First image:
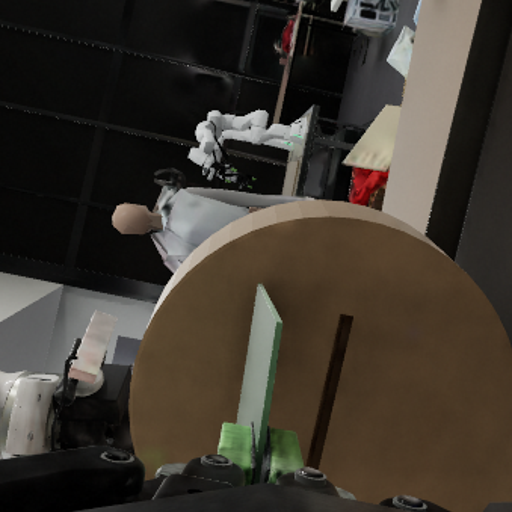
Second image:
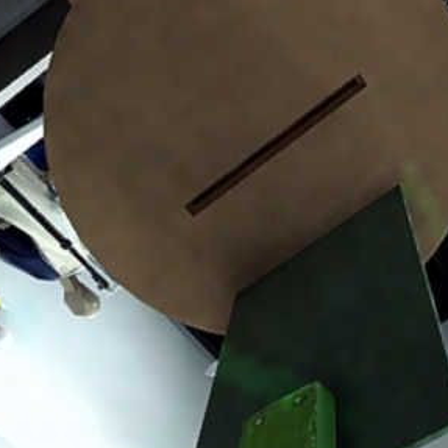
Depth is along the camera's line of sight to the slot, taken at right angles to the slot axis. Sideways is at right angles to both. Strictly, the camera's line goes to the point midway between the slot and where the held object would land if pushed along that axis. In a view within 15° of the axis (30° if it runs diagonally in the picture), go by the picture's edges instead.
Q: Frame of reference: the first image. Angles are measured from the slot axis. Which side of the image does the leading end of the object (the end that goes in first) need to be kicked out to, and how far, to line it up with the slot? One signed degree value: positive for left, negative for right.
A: -3°
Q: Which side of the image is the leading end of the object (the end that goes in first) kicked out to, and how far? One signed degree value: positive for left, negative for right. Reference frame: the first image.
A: 3°
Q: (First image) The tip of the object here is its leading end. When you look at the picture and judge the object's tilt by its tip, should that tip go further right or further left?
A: The tip should go further right.
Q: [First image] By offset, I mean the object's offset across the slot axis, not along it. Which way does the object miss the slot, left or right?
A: left
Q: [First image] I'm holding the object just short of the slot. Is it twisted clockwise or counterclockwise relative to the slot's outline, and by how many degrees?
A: Counterclockwise, 3 degrees.
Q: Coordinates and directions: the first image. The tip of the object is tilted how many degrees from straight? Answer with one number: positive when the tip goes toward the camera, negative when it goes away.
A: -14°
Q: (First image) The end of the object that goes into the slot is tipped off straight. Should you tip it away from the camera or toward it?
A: toward
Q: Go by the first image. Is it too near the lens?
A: Yes
